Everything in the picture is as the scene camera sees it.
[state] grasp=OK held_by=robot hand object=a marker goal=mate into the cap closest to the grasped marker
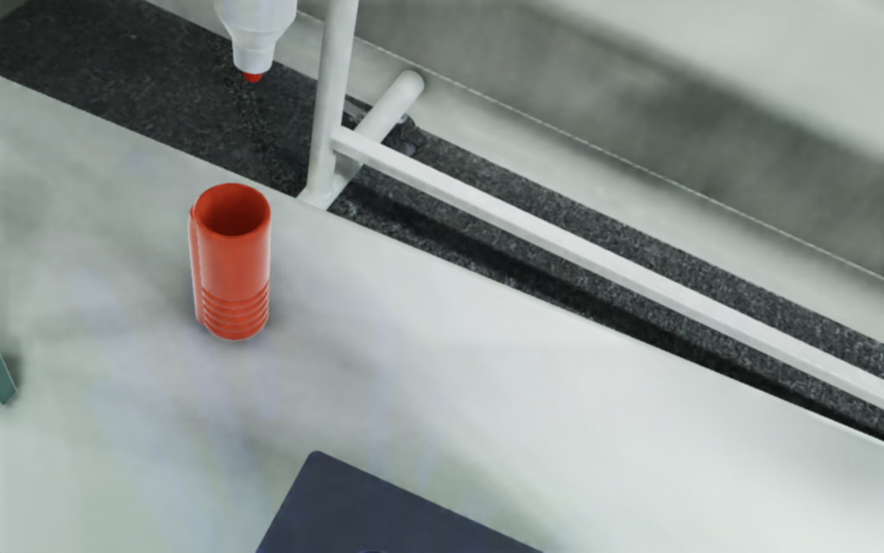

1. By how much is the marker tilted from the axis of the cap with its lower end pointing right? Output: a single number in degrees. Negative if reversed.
-1
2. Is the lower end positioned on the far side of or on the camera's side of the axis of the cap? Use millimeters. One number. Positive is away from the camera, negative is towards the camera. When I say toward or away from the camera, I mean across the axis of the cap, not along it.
5
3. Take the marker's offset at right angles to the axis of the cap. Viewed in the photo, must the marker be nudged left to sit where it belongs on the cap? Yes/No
Yes
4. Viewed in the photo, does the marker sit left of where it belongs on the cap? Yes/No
No
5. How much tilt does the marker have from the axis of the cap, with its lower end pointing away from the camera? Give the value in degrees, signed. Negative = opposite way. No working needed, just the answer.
-4
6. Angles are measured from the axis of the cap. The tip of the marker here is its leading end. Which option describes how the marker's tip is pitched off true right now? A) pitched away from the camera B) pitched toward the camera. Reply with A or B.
B
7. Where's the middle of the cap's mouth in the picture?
(232, 210)
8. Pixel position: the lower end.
(251, 80)
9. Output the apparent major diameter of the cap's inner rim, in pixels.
68
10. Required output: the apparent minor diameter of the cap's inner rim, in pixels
51
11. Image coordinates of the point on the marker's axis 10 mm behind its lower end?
(254, 36)
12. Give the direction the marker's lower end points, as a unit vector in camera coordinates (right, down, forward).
[-0.21, 0.64, 0.74]
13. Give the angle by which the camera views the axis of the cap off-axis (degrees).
40
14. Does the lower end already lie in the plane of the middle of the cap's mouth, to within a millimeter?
no
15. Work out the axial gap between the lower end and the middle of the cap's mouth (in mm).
34
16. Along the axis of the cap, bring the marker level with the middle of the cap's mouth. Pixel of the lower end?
(249, 194)
